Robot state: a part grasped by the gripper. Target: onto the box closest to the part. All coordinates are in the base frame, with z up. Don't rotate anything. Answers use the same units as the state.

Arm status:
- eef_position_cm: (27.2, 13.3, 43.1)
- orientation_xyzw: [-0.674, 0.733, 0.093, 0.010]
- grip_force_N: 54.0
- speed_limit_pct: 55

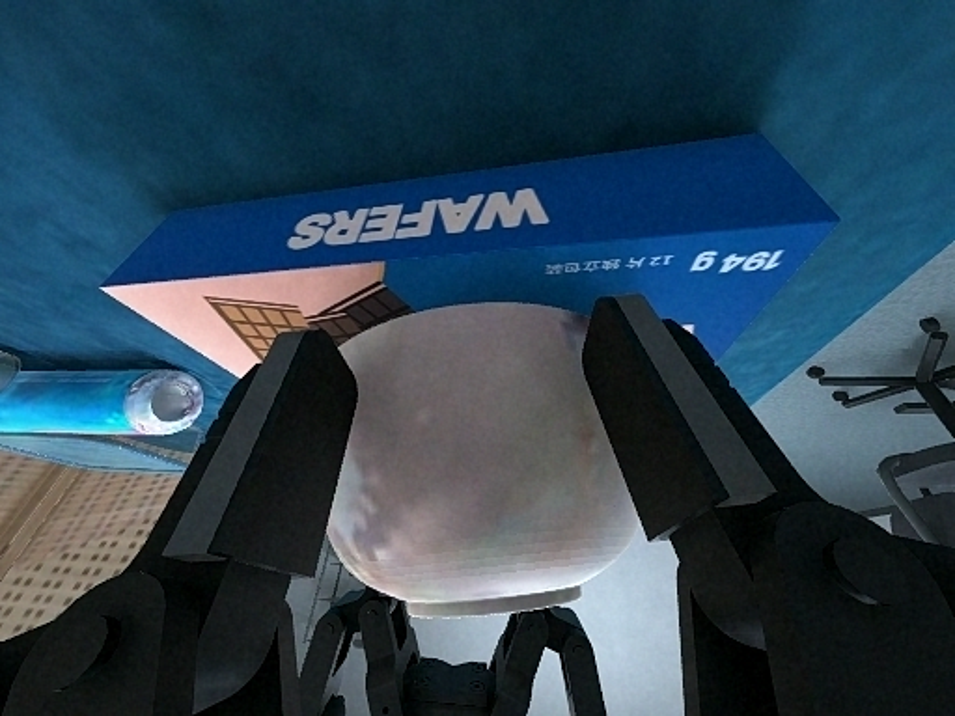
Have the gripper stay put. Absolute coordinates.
(27.2, 13.3, 43.1)
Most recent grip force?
54.0 N
